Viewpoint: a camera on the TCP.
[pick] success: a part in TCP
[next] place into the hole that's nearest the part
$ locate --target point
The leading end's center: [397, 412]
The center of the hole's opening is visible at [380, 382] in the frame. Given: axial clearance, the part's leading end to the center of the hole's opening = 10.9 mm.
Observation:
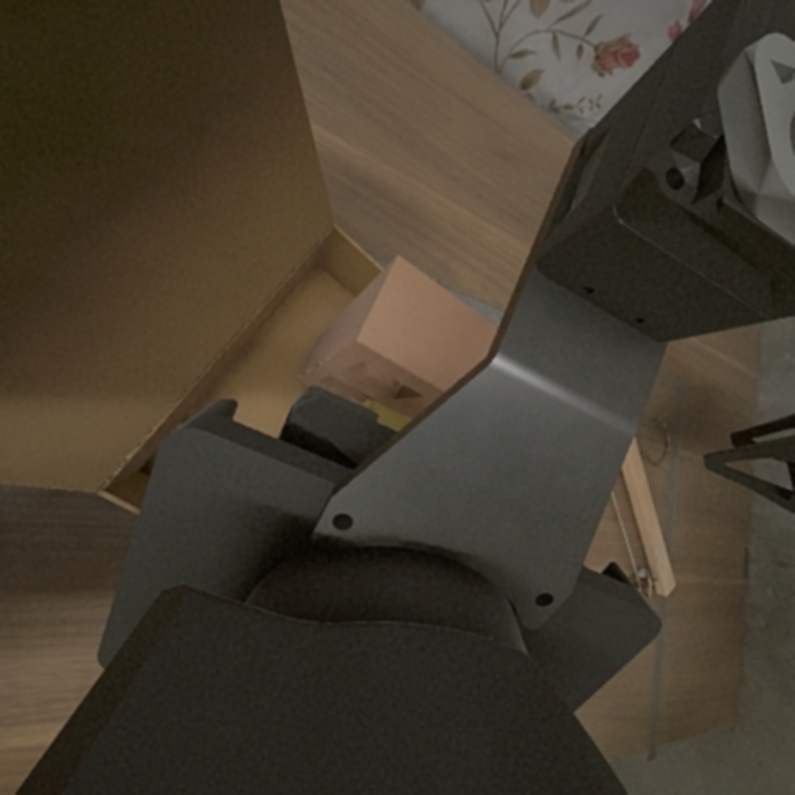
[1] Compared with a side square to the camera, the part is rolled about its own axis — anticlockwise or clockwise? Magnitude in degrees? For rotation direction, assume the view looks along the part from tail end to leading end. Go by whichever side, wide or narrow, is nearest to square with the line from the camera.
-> 11° clockwise
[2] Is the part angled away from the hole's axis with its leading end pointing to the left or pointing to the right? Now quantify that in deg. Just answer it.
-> 1° right
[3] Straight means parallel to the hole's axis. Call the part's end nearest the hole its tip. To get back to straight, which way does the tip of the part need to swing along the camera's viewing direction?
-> Away from the camera
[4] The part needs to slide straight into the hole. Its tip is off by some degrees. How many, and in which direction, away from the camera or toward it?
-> 11 degrees, toward the camera.
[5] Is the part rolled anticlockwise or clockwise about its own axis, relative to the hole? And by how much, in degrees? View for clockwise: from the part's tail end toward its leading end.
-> 11° anticlockwise
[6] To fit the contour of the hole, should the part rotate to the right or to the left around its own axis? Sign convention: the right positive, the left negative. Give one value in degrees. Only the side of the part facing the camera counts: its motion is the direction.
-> 11
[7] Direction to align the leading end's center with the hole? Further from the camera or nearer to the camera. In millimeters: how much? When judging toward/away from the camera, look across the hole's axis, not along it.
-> Hard to tell from this view: somewhere between 3.0 mm nearer and 10.0 mm further. I'd look again from closer, or from another side.
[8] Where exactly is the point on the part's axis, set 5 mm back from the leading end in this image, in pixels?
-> [393, 422]
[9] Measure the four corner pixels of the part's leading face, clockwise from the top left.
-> [366, 398], [418, 422], [433, 429], [371, 401]
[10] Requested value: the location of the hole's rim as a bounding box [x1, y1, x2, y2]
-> [342, 361, 424, 399]
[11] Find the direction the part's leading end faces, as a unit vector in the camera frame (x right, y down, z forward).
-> [0.42, -0.91, 0.03]
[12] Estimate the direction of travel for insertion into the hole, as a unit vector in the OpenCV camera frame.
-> [0.40, -0.89, 0.22]
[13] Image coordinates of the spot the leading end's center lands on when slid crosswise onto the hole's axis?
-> [371, 402]
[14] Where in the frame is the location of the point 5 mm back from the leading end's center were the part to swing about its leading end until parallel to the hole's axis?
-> [393, 422]
